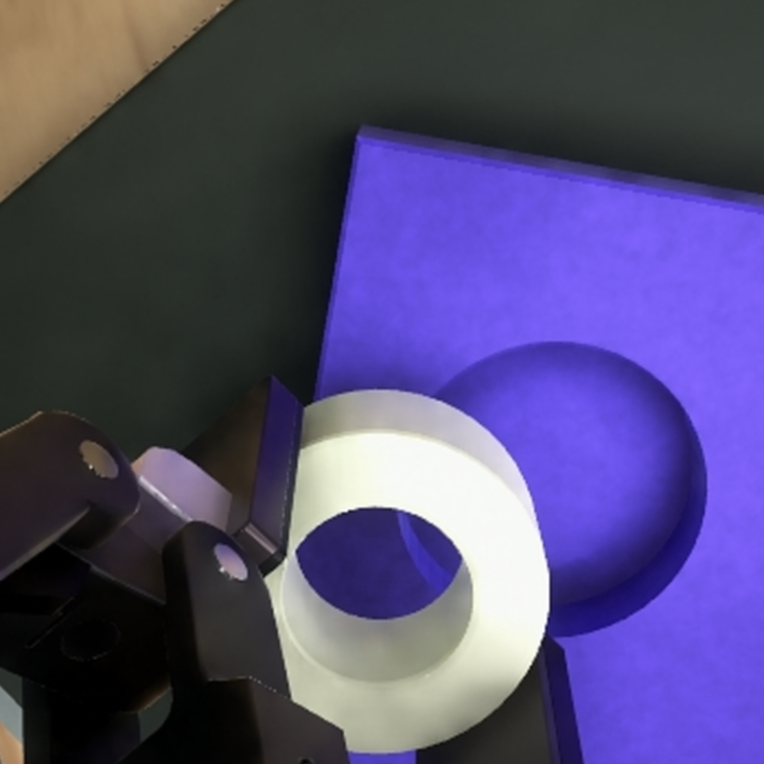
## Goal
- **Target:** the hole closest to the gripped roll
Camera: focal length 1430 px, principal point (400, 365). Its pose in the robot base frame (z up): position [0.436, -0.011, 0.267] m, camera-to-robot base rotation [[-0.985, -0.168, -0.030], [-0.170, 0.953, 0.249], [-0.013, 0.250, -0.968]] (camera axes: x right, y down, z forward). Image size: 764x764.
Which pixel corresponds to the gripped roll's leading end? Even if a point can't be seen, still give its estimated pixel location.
(379, 539)
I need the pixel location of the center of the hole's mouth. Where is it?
(551, 493)
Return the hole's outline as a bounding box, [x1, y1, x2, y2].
[396, 342, 706, 637]
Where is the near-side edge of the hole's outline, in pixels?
(539, 341)
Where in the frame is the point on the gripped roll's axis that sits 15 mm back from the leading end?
(377, 583)
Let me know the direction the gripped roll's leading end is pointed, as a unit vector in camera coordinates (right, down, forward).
[0.01, -0.25, 0.97]
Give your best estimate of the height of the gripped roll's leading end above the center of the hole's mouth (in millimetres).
14.0
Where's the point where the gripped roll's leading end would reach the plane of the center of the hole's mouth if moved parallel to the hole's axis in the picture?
(382, 504)
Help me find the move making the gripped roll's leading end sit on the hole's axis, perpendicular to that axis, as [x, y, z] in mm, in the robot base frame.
[-24.3, -6.1, 0.0]
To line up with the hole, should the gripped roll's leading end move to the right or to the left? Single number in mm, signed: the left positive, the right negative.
-25.0
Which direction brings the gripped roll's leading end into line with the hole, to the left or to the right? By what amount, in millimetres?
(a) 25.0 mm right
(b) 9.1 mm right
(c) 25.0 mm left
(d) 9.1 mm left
a
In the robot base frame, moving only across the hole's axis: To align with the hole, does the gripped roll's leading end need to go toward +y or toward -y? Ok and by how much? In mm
6.1 mm -y
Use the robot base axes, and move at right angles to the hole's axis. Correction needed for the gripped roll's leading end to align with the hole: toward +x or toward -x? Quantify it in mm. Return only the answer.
24.3 mm -x
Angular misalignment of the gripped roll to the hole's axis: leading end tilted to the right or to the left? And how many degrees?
0.4° left
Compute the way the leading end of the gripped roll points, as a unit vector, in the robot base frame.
[0.01, 0.00, -1.00]
